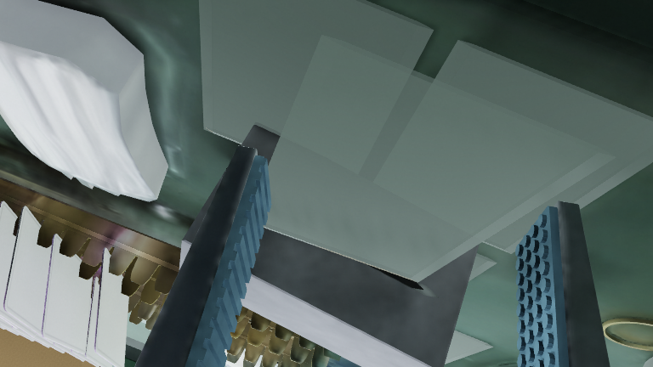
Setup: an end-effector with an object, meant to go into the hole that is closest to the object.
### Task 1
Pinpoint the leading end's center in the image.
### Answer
x=333, y=252
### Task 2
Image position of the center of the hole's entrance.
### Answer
x=342, y=247
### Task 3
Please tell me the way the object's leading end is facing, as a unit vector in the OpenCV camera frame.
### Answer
[-0.29, 0.44, 0.85]
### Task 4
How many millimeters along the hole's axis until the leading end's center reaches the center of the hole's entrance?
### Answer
2 mm
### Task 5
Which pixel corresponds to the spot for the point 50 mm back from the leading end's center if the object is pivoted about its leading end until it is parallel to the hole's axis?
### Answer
x=389, y=196
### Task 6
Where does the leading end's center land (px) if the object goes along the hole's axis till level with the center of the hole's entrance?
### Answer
x=332, y=253
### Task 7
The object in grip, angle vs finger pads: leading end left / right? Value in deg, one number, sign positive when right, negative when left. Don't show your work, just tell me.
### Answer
-16
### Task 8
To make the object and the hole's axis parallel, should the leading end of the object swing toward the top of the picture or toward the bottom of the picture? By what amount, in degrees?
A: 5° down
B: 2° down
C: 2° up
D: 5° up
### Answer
C
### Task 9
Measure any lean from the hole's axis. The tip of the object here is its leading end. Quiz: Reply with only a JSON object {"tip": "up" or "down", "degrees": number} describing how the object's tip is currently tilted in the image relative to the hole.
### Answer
{"tip": "down", "degrees": 2}
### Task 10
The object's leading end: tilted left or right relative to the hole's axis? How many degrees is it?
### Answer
left, 1°
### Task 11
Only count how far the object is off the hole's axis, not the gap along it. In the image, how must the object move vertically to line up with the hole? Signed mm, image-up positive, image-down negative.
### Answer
+3 mm
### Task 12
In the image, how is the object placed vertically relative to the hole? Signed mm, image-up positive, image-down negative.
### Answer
-3 mm
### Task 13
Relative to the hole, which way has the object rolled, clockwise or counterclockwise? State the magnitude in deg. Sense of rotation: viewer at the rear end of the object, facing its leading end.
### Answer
counterclockwise, 9°
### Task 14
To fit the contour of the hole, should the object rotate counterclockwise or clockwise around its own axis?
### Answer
clockwise
